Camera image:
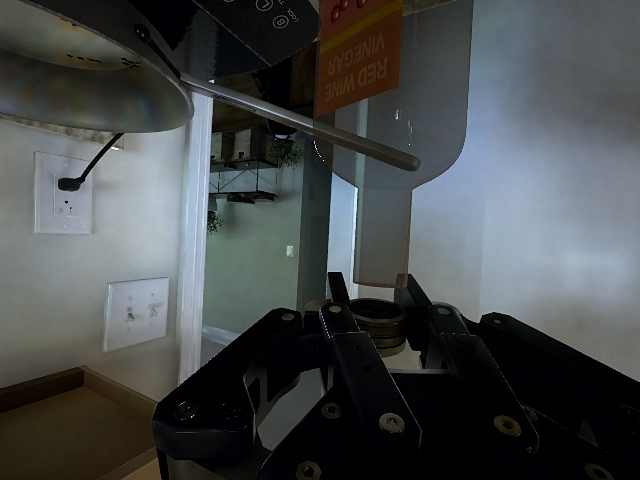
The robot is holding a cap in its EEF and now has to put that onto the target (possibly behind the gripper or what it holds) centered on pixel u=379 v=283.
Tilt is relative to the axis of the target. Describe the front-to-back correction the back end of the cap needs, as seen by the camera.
Leaning toward the camera
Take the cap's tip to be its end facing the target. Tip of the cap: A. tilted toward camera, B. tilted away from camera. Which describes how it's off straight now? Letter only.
A
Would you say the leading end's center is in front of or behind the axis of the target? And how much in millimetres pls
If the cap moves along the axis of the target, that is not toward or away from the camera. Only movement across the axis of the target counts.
Can't tell exactly from this view: somewhere between 8.0 mm in front and 7.0 mm behind. A closer look or another angle would help.
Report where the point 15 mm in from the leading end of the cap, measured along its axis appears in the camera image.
(372,338)
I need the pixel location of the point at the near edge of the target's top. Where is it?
(379,287)
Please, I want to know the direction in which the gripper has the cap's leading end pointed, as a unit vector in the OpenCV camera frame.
[0.04, -0.99, -0.16]
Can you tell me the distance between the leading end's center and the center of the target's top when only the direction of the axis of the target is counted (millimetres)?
12.2 mm
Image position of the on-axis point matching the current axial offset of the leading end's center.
(378,309)
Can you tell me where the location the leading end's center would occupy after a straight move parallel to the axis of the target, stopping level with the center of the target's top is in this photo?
(376,282)
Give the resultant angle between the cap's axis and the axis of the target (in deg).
9°
